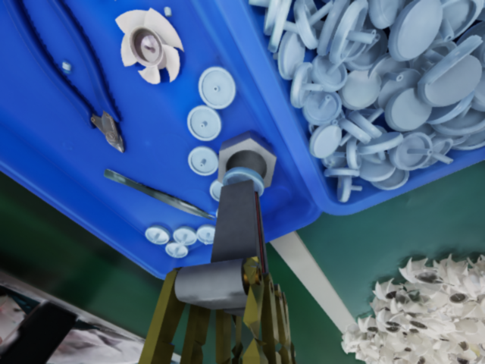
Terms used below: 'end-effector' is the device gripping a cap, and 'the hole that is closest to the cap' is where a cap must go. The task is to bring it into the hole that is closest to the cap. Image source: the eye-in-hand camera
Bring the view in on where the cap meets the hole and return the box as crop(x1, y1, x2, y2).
crop(200, 140, 300, 240)
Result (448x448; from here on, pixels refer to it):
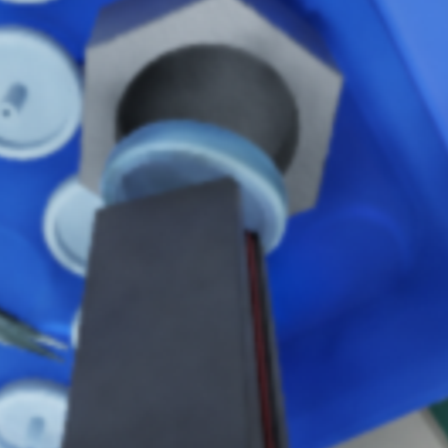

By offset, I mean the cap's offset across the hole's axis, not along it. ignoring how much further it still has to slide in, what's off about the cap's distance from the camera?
it's too close

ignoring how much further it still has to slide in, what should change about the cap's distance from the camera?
make it farther

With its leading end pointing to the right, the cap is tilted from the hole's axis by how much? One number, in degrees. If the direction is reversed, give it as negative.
15

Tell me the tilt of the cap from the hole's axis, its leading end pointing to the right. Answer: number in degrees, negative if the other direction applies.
15

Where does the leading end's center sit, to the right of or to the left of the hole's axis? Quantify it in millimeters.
2.2 mm left

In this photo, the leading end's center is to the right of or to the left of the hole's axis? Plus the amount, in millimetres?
2.2 mm left

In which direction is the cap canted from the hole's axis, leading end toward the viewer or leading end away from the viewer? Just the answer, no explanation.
toward

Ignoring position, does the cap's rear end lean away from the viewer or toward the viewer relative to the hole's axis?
away

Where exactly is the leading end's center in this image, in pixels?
(198, 184)

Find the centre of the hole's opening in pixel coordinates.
(206, 133)

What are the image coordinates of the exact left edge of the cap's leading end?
(113, 173)

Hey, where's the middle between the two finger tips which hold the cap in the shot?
(182, 244)

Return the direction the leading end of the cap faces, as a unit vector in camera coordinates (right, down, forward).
[0.22, -0.74, 0.64]

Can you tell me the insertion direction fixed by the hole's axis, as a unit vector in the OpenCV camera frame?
[-0.01, -0.47, 0.88]

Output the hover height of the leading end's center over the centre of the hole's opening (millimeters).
24.1

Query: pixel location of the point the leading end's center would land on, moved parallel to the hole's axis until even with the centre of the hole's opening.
(195, 128)
